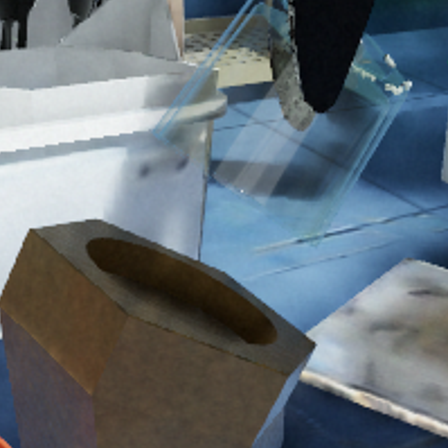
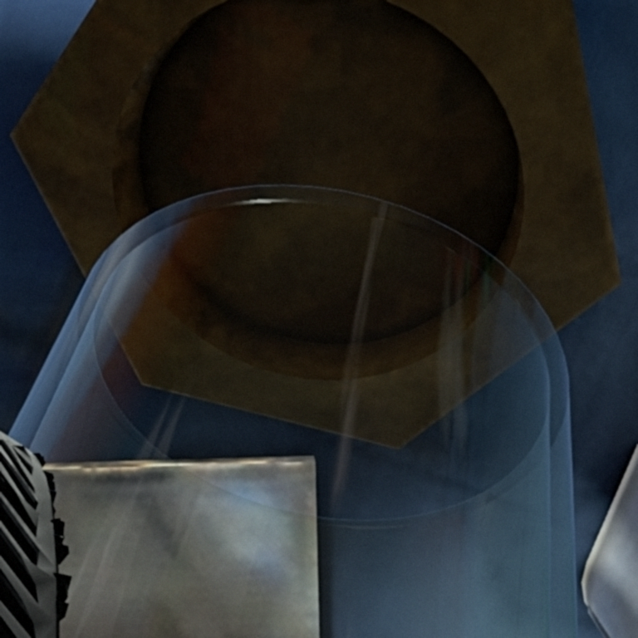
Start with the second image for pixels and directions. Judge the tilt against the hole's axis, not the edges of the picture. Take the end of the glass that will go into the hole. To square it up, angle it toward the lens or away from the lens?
Away from the lens
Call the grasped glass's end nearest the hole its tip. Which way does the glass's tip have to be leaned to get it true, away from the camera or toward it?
Away
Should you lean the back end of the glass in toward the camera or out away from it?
toward
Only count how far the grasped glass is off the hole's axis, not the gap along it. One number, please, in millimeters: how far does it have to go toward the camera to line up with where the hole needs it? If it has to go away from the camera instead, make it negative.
+10.6 mm
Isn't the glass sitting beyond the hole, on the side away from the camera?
Yes
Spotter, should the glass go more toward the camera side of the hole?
Yes
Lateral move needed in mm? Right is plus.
-10.4 mm
